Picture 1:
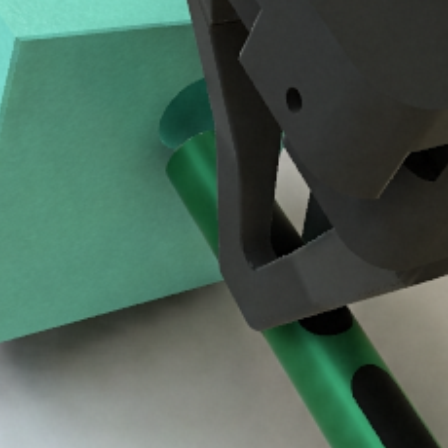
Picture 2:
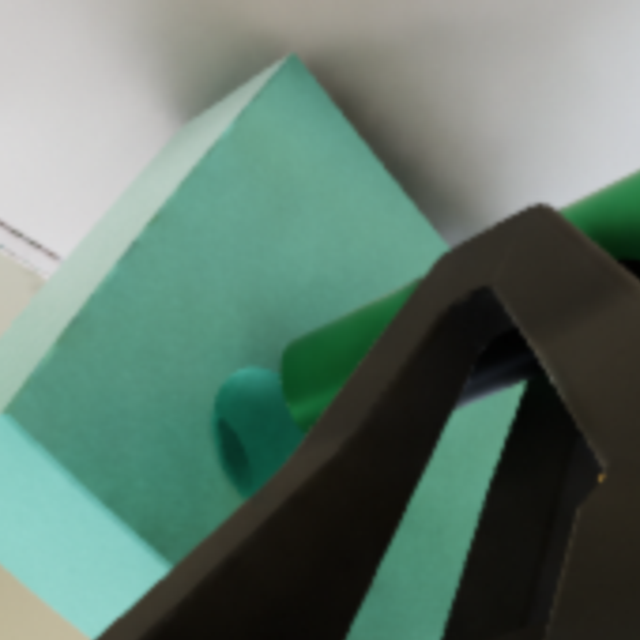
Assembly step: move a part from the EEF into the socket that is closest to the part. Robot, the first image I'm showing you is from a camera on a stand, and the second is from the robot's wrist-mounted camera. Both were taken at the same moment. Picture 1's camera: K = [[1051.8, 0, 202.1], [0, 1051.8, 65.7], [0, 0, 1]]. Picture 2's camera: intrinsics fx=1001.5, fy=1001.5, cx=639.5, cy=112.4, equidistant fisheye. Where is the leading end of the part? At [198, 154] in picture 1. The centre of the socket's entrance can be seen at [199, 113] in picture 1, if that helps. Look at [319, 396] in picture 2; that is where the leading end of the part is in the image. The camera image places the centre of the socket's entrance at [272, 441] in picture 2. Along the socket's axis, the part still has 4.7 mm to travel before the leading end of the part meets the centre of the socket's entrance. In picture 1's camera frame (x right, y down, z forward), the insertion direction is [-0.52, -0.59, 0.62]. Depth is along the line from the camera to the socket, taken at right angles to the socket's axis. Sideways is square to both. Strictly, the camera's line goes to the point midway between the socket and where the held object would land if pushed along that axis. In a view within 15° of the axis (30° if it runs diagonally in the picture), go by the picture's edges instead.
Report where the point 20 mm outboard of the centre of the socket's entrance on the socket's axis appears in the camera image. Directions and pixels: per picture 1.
[252, 176]
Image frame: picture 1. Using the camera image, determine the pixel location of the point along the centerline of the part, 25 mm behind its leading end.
[258, 247]
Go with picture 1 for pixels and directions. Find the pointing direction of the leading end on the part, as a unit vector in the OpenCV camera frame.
[-0.46, -0.67, 0.58]
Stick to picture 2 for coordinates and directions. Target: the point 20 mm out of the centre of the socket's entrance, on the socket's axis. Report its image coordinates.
[387, 397]
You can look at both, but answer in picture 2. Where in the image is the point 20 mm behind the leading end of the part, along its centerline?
[443, 341]
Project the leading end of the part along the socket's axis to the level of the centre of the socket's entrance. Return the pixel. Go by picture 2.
[295, 406]
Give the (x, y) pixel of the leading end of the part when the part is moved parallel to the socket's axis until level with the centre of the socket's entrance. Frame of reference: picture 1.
[187, 139]
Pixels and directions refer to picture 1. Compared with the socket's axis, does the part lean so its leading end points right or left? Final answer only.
right
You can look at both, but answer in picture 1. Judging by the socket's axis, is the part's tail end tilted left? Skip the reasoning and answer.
yes
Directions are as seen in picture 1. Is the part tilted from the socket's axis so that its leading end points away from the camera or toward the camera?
toward
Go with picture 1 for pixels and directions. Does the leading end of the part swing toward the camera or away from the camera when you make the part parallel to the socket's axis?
away
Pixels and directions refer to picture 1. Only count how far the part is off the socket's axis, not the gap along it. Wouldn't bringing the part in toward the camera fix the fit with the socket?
Yes
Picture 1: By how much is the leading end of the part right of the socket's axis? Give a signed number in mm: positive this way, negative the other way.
-5.5
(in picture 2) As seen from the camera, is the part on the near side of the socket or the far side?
far
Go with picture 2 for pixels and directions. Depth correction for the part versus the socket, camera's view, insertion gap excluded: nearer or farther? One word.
nearer
